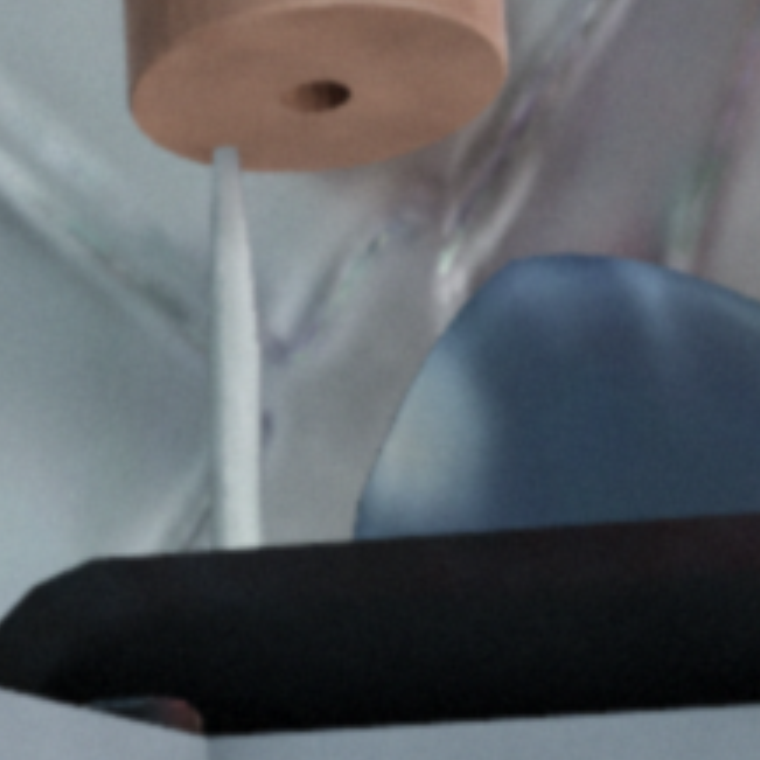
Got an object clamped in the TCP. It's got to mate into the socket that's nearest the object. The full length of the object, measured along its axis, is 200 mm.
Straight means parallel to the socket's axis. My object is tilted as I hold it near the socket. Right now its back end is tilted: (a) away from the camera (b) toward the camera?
b
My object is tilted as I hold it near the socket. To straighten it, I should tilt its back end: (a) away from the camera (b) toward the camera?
a
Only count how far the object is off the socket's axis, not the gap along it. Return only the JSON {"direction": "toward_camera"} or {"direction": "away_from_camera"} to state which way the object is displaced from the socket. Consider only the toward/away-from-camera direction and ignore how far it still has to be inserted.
{"direction": "away_from_camera"}
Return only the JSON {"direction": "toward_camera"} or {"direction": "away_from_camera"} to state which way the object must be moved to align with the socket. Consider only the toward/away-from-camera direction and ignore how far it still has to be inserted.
{"direction": "toward_camera"}
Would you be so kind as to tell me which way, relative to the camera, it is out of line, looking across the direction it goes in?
Away from the camera
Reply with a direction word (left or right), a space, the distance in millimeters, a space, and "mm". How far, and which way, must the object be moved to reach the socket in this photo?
right 10.2 mm
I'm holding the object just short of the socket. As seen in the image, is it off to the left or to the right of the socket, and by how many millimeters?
To the left, 10.2 mm
